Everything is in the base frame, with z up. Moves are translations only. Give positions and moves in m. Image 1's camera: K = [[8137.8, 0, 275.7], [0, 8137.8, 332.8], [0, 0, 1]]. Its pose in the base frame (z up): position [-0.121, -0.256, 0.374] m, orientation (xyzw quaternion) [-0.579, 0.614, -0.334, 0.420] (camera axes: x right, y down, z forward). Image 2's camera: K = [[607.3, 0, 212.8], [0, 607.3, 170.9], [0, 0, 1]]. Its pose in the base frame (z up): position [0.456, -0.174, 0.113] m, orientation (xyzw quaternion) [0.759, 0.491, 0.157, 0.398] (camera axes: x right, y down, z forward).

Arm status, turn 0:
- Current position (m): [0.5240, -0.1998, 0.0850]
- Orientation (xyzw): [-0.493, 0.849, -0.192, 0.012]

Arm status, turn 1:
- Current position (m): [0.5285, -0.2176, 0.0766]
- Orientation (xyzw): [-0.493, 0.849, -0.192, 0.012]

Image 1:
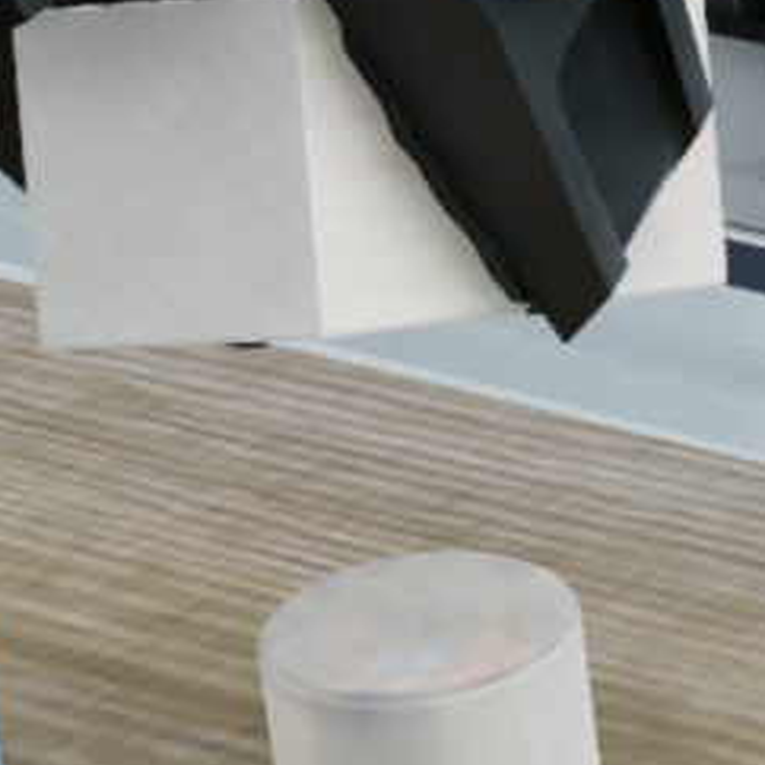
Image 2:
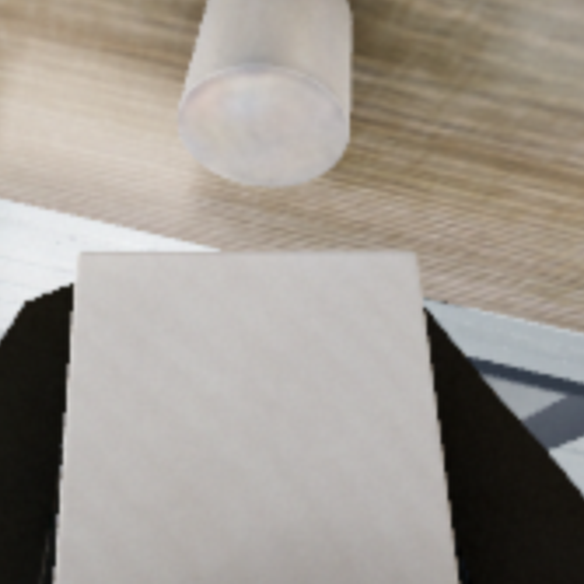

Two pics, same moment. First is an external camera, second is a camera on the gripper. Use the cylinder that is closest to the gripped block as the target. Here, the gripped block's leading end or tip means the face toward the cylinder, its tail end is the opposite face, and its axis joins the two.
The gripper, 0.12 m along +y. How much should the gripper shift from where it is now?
[0.0000, 0.1200, 0.0000]
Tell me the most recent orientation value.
[-0.493, 0.849, -0.192, 0.012]
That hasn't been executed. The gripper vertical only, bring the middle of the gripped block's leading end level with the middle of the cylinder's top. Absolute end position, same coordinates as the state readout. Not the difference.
[0.5285, -0.2176, 0.0458]
